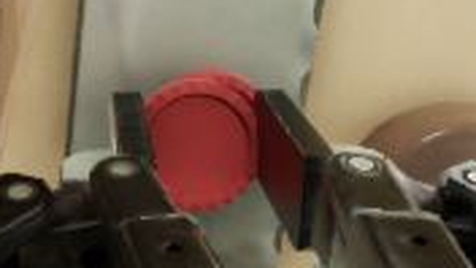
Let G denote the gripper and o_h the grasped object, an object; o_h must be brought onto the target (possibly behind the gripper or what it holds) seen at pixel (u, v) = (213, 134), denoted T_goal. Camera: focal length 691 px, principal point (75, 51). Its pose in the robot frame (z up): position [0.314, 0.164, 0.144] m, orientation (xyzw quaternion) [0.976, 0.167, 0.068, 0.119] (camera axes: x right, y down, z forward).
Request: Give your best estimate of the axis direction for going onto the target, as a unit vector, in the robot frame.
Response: [0.00, 0.00, -1.00]
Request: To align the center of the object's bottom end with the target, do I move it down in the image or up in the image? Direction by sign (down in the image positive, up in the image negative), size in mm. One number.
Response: +0.3
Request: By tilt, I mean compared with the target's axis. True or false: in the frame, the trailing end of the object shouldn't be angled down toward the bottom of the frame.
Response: False
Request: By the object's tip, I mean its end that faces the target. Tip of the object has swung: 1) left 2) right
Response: 2
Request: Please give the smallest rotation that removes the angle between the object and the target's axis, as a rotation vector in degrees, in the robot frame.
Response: [9, 9, 0]
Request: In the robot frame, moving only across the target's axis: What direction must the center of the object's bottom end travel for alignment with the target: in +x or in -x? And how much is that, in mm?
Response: +x, 6.4 mm
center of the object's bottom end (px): (193, 142)
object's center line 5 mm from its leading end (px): (197, 146)
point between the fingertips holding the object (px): (194, 123)
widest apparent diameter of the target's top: 125 px
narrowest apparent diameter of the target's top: 112 px
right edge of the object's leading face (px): (257, 141)
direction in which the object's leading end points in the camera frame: [0.00, -0.05, 1.00]
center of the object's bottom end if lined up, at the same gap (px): (219, 142)
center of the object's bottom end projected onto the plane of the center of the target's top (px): (188, 134)
